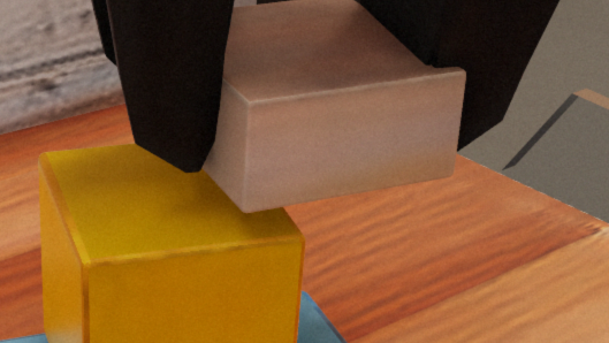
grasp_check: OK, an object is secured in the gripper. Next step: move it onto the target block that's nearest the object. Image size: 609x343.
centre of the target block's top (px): (164, 190)
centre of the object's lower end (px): (295, 145)
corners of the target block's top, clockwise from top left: (36, 150), (233, 130), (309, 236), (81, 263)
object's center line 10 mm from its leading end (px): (300, 75)
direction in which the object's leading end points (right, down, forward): [-0.01, 0.93, 0.38]
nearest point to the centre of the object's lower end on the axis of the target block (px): (165, 160)
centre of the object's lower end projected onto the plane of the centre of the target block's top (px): (293, 175)
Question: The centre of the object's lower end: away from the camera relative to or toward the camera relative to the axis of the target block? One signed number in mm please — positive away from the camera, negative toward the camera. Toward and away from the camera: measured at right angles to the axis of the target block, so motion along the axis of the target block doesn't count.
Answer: 6.2
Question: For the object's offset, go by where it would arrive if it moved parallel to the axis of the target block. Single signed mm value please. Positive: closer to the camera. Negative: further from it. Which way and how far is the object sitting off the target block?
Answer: -6.2
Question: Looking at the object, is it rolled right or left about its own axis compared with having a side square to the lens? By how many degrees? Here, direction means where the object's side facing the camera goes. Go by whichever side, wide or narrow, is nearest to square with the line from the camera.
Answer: right, 29 degrees
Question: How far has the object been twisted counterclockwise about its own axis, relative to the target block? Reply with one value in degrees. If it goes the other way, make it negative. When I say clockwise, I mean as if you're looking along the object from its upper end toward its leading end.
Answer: 7
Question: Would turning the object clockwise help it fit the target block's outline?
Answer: Yes.
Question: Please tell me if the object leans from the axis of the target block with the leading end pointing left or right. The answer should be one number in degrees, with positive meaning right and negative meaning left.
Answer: 0
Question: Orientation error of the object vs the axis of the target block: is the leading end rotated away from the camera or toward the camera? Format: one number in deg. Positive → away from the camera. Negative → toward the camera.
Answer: -1
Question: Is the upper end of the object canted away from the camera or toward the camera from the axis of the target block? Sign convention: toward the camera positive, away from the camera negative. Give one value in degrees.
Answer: -1
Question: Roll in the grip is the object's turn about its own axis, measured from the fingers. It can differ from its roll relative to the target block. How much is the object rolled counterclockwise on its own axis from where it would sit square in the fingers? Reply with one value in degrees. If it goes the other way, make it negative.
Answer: 9
